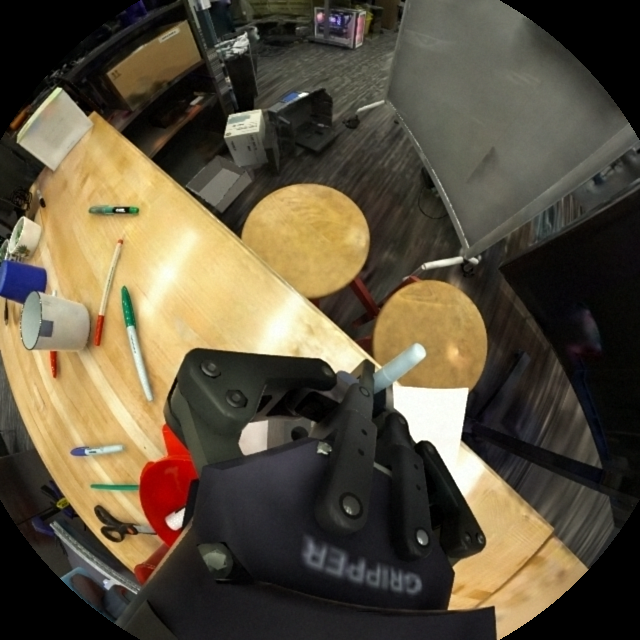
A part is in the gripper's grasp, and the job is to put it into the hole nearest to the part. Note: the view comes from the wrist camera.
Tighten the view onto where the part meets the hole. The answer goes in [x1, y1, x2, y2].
[250, 390, 350, 490]
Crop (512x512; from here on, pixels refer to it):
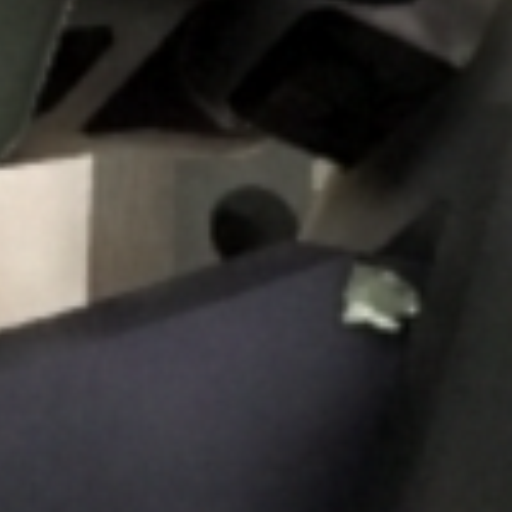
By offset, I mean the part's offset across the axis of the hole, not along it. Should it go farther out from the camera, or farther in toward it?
Farther in toward the camera, 2.0 mm.
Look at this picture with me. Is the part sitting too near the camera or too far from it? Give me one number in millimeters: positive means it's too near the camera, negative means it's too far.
-2.0 mm
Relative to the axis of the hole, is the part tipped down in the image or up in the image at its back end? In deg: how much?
Can't tell exactly from this view: somewhere between 7° up and 31° down. I'd look again from closer, or from another side.
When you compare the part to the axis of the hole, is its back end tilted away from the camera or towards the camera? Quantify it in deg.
Unclear from this view: somewhere between 28° towards and 10° away. I'd look again from closer, or from another side.
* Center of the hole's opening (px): (256, 232)
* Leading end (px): (316, 188)
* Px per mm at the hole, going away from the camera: 5.6
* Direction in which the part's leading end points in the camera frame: [-0.48, 0.61, 0.63]
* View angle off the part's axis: 33°
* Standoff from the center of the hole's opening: 18.9 mm
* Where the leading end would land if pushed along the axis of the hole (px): (260, 217)
